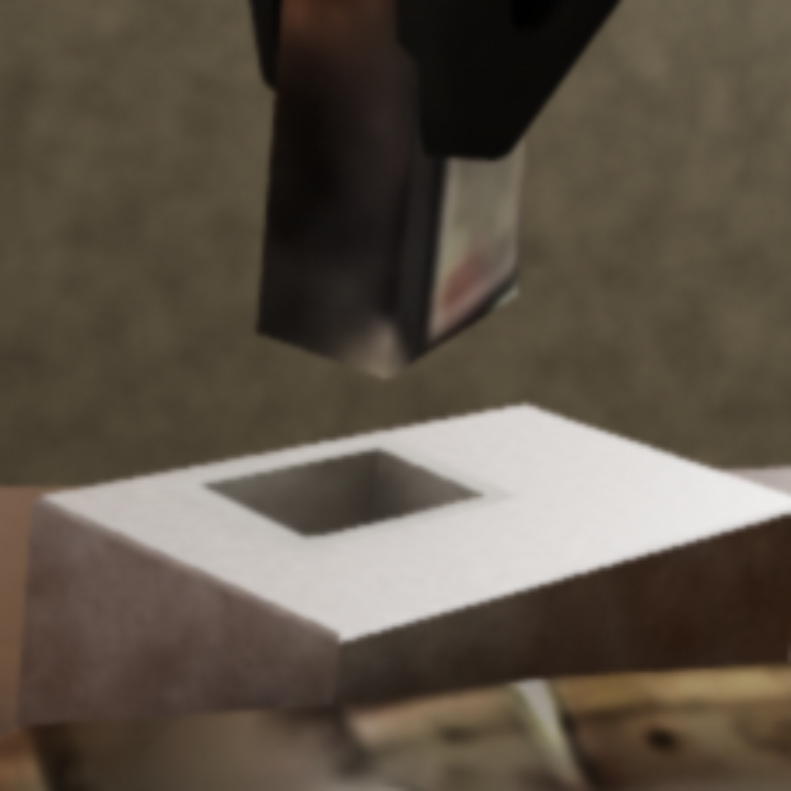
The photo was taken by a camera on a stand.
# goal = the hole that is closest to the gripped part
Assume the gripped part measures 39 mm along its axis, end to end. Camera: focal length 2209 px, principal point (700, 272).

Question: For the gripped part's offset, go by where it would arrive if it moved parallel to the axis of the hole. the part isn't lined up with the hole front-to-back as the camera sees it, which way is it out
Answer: forward, toward the camera

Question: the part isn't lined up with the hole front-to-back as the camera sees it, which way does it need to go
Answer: back, away from the camera

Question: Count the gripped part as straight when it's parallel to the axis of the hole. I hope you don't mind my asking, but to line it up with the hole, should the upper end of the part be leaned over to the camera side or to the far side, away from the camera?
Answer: Far side

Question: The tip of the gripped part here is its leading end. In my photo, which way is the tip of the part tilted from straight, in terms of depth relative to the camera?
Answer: Away from the camera

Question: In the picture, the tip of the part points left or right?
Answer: right

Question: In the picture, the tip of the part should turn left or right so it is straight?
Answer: left

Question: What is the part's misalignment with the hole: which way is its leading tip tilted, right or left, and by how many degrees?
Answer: Right, 4 degrees

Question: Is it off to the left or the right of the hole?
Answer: right

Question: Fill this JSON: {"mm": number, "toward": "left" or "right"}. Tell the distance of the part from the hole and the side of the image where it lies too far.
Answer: {"mm": 3.0, "toward": "right"}

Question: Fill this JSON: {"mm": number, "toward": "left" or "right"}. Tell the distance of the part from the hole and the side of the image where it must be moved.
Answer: {"mm": 3.0, "toward": "left"}
